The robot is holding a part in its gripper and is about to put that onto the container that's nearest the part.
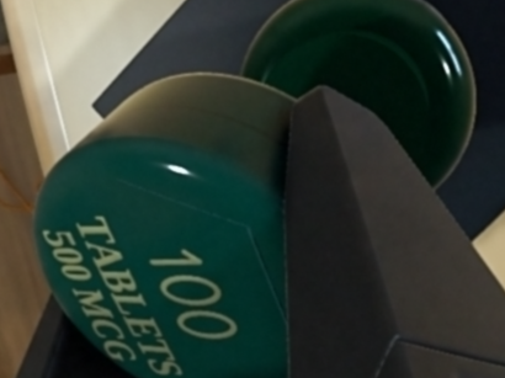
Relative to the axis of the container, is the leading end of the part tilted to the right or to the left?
Right
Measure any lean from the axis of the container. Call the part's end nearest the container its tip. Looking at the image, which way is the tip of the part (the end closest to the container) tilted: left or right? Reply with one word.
right
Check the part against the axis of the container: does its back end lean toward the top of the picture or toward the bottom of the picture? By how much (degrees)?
21 degrees down
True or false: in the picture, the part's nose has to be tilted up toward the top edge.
False
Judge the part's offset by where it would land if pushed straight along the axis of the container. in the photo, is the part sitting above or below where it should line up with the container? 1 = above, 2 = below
2
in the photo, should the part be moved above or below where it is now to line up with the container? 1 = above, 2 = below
1
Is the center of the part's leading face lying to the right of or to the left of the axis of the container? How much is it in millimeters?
8.5 mm left
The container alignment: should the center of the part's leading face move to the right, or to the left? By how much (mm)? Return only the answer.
8.5 mm right
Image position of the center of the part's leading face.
(236, 209)
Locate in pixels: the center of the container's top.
(341, 121)
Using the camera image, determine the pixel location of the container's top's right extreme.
(429, 123)
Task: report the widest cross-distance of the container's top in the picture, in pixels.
174
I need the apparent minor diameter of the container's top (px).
171
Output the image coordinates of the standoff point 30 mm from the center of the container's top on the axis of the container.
(317, 153)
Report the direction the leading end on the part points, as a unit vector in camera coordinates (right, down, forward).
[0.38, -0.38, 0.84]
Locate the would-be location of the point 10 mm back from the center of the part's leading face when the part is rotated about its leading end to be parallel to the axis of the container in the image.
(215, 231)
